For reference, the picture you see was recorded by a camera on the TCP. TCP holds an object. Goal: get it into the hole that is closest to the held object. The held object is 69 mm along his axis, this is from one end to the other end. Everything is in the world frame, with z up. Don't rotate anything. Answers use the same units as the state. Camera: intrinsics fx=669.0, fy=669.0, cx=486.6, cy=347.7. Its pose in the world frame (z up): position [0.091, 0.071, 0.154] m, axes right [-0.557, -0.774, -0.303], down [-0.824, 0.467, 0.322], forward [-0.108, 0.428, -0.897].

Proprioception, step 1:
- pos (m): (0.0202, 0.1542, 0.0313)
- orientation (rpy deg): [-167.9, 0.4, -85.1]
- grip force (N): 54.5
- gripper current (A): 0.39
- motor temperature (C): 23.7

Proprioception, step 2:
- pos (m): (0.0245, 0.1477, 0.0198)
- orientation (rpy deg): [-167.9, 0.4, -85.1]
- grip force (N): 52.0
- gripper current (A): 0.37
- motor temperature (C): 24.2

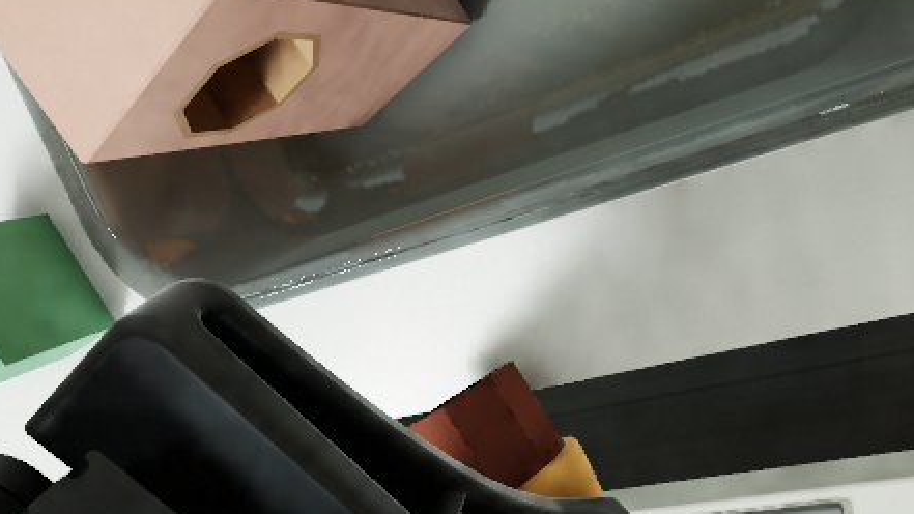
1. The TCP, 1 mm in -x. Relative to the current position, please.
(-0.0010, 0.0000, 0.0000)
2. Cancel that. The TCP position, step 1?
(0.0202, 0.1542, 0.0313)
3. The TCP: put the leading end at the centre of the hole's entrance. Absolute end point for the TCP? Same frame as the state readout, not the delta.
(0.1060, 0.1460, 0.0191)
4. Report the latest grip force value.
52.0 N
